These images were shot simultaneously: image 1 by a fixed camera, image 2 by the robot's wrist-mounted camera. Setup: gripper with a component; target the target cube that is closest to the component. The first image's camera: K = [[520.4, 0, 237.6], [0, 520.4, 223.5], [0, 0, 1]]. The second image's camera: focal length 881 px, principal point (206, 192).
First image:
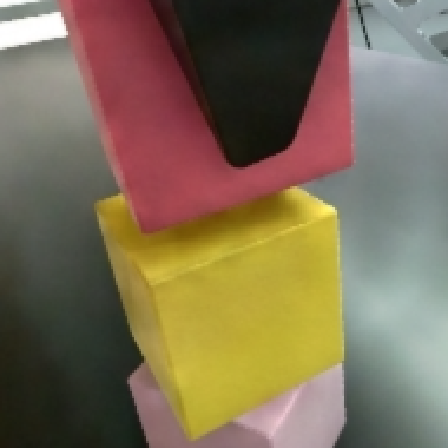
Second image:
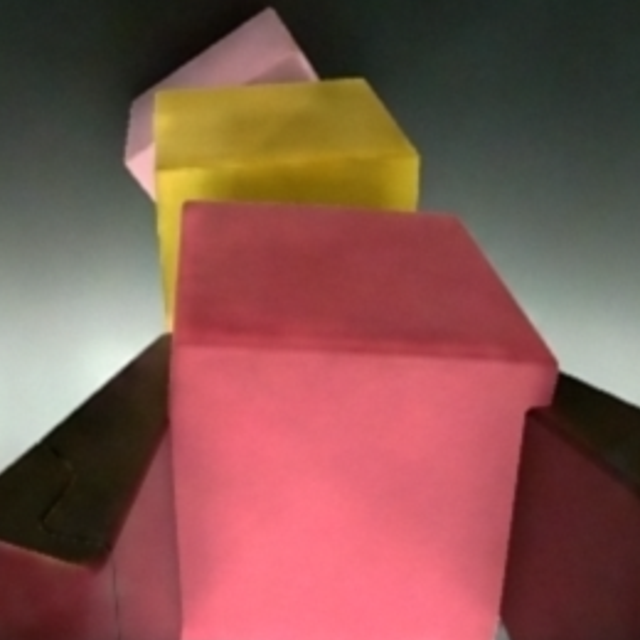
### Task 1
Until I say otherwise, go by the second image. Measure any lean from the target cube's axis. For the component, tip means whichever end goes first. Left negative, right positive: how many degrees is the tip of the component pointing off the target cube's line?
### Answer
1.8°
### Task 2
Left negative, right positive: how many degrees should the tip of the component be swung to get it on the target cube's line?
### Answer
-1.8°
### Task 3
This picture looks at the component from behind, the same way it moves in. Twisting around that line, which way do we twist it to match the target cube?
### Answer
Counterclockwise.
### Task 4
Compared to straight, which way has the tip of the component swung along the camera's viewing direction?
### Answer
Away from the camera
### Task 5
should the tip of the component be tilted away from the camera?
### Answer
no
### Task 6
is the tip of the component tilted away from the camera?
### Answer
yes
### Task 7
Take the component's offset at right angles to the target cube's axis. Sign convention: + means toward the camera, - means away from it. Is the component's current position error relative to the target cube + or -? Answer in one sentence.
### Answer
The error is -.
